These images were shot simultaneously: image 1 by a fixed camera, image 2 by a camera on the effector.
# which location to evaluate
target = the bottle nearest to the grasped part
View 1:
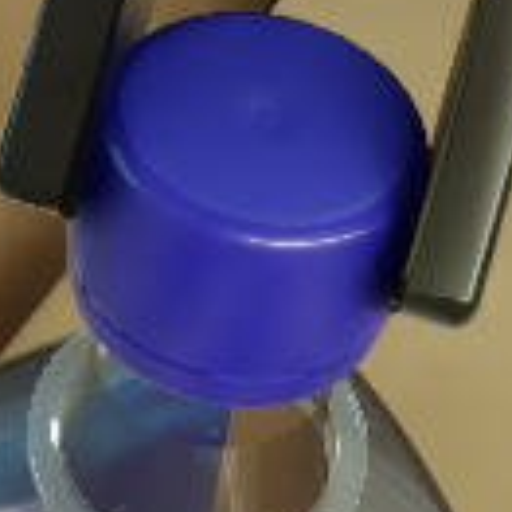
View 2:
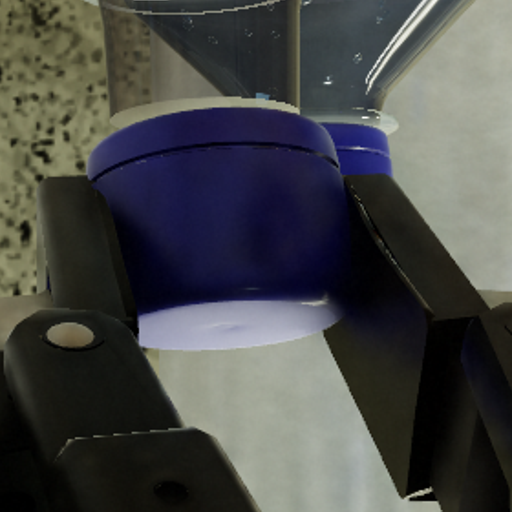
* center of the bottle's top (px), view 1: [216, 339]
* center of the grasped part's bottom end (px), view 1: [226, 288]
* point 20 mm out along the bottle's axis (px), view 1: [238, 215]
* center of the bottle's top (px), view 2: [203, 118]
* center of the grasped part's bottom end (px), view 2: [207, 150]
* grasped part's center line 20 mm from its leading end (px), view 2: [221, 311]
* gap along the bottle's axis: 4 mm
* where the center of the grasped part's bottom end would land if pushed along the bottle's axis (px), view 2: [206, 113]
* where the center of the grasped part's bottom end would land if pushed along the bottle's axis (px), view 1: [222, 314]
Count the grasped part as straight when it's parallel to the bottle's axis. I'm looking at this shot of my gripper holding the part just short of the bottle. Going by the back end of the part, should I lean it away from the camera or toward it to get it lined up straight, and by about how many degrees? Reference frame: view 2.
Away from the camera, 9°
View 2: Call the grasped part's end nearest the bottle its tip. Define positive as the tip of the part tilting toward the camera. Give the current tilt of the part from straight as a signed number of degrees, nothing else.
-9
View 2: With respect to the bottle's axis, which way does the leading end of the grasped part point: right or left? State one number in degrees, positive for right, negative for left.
-3
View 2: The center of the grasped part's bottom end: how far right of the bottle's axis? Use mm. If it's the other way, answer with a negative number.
0
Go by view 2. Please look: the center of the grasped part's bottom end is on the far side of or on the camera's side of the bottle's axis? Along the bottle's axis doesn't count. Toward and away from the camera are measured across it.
camera's side
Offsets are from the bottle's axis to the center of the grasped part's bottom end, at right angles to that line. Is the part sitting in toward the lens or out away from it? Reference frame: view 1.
out
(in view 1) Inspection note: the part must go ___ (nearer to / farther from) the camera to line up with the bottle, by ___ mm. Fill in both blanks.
Nearer to, 3 mm
